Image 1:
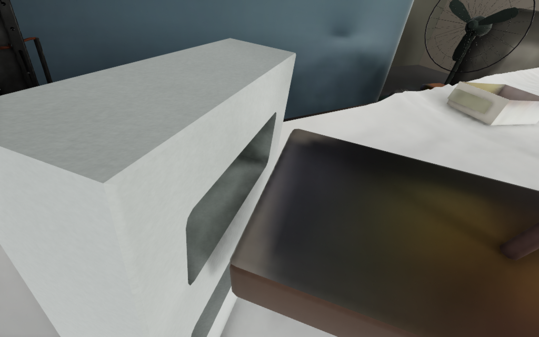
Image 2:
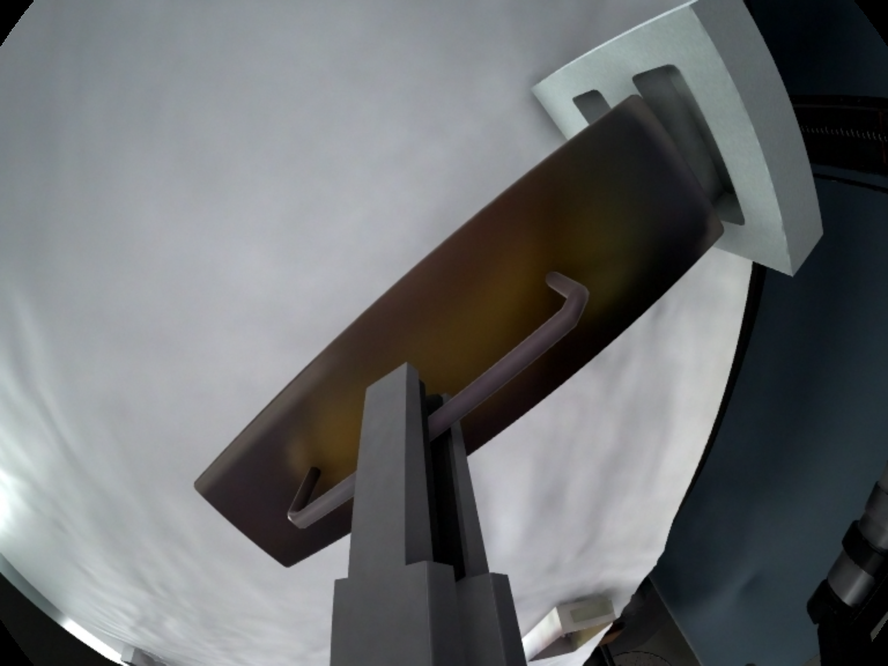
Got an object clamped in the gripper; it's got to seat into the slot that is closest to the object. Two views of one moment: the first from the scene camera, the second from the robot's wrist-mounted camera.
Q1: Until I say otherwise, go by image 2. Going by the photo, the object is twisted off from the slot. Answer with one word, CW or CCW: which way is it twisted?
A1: CCW

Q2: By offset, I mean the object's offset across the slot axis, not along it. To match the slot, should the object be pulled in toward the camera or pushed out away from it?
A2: Pulled in
